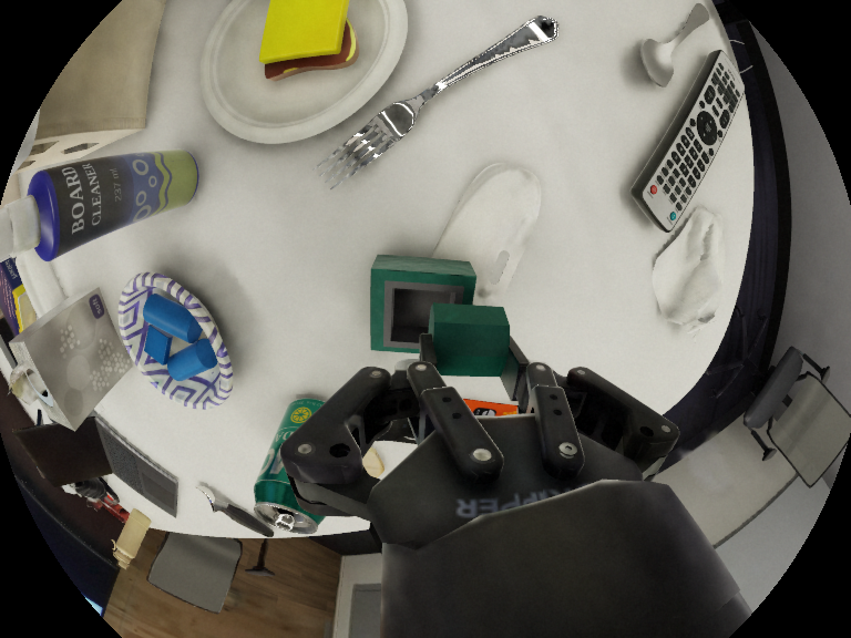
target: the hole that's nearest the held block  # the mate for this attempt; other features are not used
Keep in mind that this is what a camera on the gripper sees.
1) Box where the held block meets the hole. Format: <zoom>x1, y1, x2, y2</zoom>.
<zoom>340, 240, 560, 460</zoom>
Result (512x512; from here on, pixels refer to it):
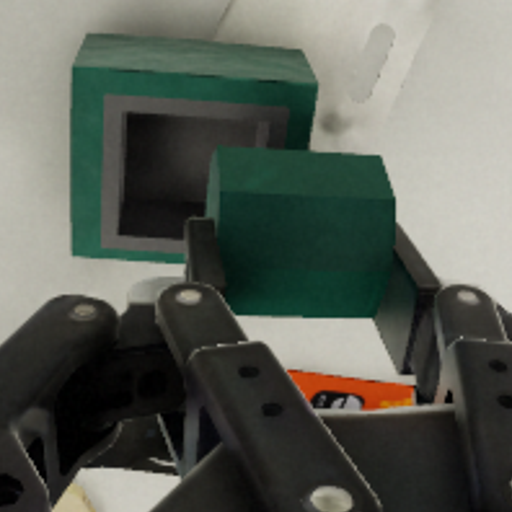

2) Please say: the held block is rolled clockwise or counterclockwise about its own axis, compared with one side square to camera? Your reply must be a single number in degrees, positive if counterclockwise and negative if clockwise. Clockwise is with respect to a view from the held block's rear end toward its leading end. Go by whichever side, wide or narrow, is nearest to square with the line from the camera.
-16

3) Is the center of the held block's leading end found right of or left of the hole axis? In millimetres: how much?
25.3 mm right

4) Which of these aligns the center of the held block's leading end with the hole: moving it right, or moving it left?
Left

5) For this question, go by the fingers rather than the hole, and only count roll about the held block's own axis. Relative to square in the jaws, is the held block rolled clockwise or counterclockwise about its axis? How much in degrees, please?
1° clockwise

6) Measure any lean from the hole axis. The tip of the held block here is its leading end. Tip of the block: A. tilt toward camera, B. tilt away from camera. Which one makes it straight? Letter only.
B

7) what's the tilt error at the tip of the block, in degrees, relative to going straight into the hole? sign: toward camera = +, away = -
+12°

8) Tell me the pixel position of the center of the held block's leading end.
(283, 182)

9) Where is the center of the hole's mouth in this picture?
(190, 181)

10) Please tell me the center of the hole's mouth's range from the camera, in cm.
20.1 cm

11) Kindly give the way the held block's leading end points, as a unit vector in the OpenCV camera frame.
[-0.02, -0.64, 0.77]

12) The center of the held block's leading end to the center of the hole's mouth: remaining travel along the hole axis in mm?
13.5 mm

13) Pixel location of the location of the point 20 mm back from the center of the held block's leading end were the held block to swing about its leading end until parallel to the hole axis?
(293, 222)

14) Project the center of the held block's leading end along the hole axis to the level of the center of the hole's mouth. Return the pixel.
(278, 160)
